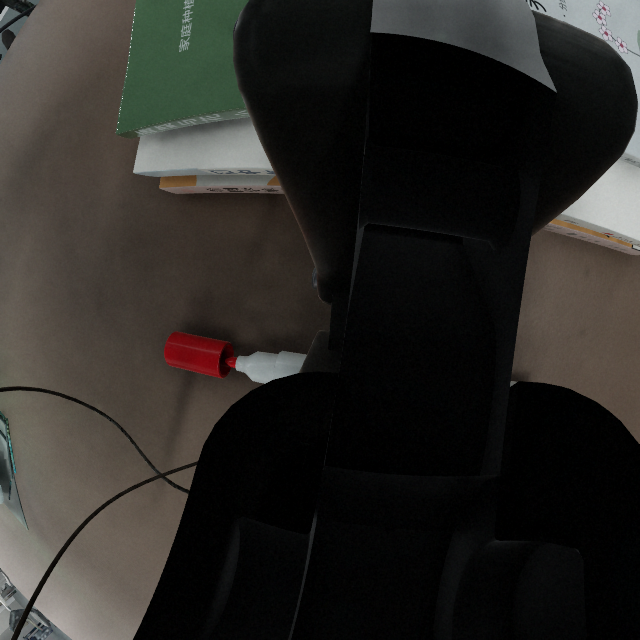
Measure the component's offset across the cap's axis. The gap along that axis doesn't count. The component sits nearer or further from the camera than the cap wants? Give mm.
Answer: Nearer, 3.6 mm.
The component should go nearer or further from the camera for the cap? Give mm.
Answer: Further, 3.6 mm.
